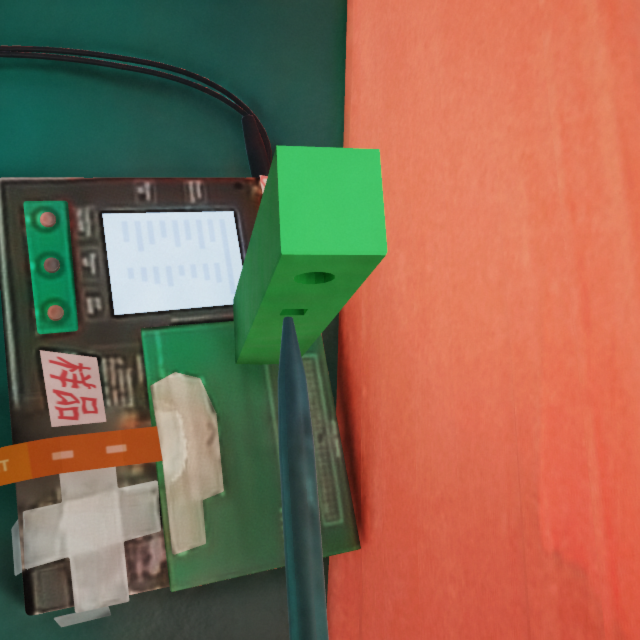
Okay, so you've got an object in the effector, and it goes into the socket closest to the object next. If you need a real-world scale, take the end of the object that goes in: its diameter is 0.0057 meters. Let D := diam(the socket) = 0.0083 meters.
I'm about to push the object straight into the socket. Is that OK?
No. Tilt the object's tail end 6° farther from the camera, pivoting on its leading end. Shift the object 5.5 mm right and 2.9 mm closer to the camera. Then push it straight in.
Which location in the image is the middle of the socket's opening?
[314, 278]
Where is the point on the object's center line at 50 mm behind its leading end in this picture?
[305, 586]
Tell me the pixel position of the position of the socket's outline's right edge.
[335, 277]
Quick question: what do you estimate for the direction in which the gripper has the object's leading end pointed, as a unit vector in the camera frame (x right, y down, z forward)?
[-0.08, -0.94, 0.33]
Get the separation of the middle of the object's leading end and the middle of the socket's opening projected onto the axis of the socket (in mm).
6.9 mm
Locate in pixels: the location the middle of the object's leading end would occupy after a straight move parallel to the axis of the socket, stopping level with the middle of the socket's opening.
[286, 283]
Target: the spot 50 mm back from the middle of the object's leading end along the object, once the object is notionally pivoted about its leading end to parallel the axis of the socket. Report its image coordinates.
[300, 585]
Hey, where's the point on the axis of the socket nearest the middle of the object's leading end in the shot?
[315, 312]
